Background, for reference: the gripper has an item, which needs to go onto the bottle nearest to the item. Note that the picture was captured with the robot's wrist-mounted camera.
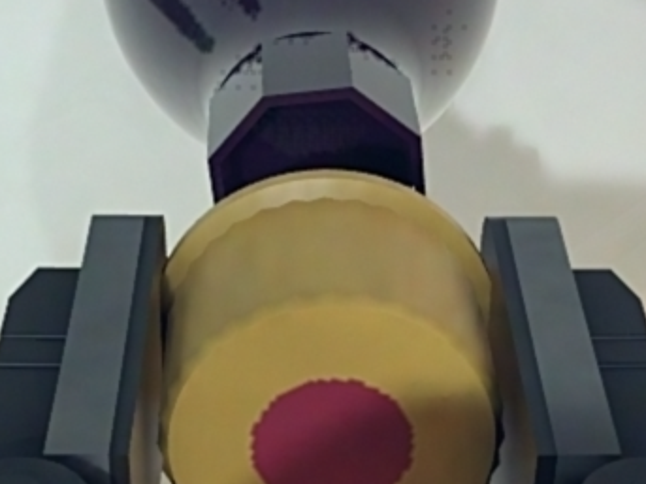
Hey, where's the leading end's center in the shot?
(324, 324)
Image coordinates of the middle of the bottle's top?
(318, 189)
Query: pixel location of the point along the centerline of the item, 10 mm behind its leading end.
(328, 381)
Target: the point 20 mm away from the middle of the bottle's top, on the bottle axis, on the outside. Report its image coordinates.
(324, 278)
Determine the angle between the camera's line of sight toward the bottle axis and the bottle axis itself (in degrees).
28
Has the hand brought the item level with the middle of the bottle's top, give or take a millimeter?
No
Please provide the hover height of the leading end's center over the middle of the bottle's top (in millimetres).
32.9
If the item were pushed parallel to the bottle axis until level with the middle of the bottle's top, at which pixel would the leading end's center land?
(315, 169)
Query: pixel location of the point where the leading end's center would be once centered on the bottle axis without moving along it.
(328, 345)
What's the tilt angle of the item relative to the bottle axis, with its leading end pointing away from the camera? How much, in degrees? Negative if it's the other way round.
0
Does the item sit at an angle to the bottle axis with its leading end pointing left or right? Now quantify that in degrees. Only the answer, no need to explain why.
0°
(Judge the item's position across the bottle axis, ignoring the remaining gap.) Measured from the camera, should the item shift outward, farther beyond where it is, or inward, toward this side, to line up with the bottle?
Outward
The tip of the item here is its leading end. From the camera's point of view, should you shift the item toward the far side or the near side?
The far side
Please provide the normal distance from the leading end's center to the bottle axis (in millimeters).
2.5
